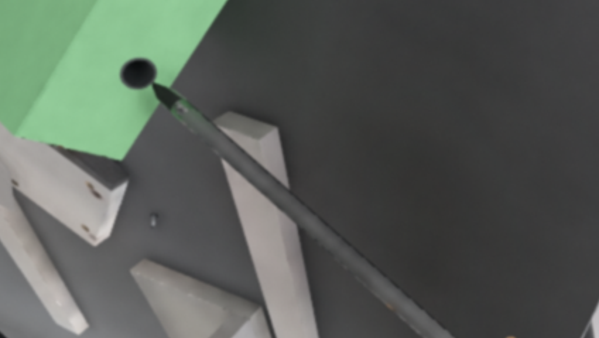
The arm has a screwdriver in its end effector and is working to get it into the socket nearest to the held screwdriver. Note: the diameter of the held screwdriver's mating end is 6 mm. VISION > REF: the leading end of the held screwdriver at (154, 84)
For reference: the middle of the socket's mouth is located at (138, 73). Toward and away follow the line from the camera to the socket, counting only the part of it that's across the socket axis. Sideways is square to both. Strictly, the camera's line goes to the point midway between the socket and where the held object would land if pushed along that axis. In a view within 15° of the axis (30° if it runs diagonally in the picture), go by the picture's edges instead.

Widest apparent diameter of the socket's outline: 32 px
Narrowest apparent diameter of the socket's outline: 27 px
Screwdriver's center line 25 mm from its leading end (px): (211, 134)
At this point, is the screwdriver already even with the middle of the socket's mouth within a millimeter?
No
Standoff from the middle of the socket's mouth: 6 mm
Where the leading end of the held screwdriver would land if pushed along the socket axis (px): (141, 72)
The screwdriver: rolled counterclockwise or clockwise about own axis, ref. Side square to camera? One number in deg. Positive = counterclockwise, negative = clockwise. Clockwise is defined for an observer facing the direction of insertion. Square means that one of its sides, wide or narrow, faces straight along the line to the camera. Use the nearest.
17.6
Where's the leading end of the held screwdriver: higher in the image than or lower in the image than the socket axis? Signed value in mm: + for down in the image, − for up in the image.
-1
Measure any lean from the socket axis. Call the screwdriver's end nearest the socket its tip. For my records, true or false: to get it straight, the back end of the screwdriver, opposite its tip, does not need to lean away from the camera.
True
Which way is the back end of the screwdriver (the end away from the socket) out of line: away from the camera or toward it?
Away from the camera
